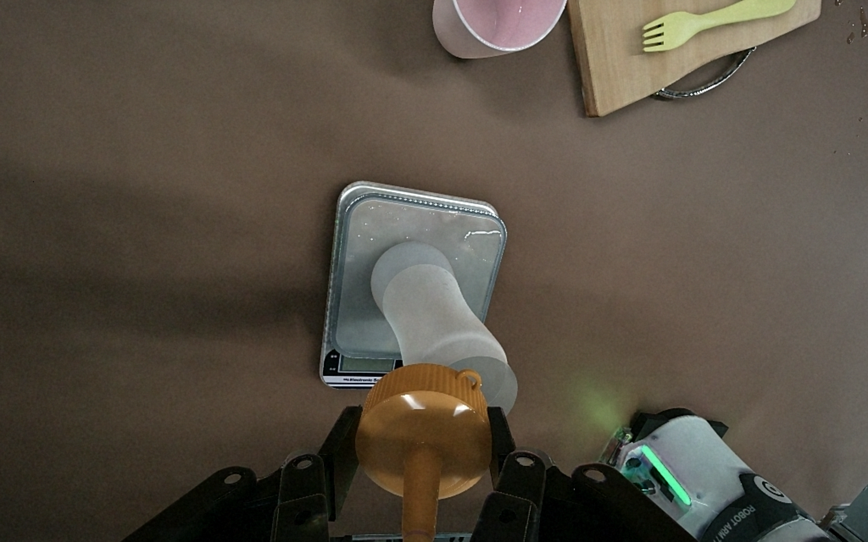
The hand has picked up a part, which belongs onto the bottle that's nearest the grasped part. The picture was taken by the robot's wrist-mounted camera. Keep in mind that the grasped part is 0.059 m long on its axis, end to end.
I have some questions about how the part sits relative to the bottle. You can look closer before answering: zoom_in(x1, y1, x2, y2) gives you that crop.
zoom_in(230, 242, 530, 542)
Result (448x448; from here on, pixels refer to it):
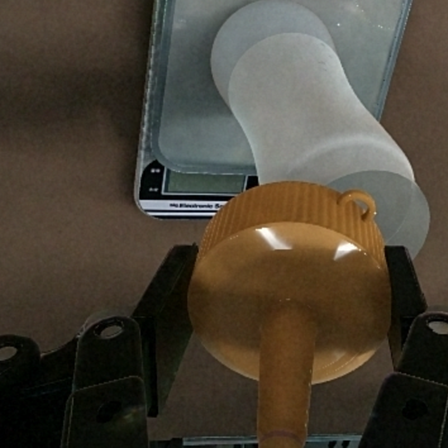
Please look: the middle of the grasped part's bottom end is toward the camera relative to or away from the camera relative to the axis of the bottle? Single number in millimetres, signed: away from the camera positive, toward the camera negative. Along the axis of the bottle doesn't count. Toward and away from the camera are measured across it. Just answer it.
-9
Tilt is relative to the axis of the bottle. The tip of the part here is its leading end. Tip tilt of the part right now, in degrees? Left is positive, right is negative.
-13°
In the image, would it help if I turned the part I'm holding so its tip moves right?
No
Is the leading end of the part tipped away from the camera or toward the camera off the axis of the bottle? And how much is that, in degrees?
Away, 7 degrees
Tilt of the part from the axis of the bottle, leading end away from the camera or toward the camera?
Away
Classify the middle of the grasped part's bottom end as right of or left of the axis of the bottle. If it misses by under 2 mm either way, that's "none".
Left
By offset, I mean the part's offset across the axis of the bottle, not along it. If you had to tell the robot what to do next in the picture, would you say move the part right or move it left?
I'd say move it right.
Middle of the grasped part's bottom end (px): [293, 260]
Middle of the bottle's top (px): [346, 208]
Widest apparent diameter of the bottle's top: 149 px
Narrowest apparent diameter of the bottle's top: 116 px
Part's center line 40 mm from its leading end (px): [284, 392]
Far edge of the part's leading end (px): [319, 329]
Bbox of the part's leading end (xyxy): [200, 180, 385, 331]
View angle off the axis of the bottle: 42 degrees
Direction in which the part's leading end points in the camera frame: [0.02, -0.32, 0.95]
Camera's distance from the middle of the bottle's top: 18.4 cm
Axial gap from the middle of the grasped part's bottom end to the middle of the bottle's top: 21 mm
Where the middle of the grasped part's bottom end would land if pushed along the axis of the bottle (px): [279, 213]
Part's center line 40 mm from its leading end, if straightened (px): [332, 393]
